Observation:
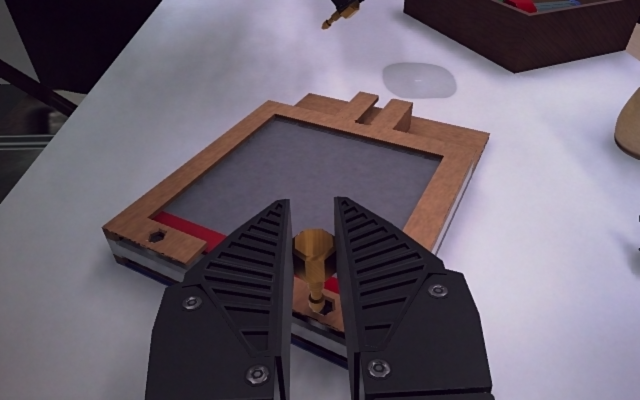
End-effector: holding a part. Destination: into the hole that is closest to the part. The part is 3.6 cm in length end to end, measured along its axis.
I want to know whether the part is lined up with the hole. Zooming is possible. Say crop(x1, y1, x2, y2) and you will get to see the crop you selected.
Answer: crop(250, 250, 370, 370)
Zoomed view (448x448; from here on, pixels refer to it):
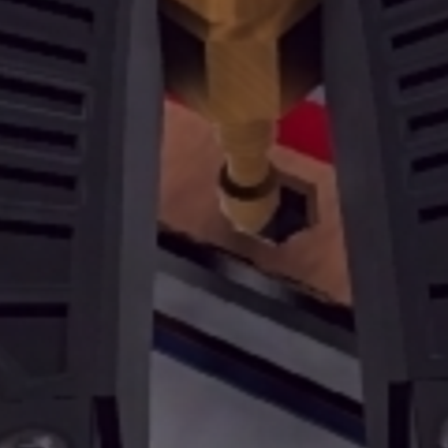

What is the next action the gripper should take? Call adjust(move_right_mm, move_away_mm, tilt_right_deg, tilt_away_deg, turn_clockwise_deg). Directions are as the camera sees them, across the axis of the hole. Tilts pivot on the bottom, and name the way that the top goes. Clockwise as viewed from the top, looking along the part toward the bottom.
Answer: adjust(2.6, 4.1, 1, 0, 0)
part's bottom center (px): x=250, y=225
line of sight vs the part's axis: 37.5 deg
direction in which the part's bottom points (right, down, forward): [0.03, 0.78, 0.63]
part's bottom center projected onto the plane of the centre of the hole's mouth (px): x=251, y=238
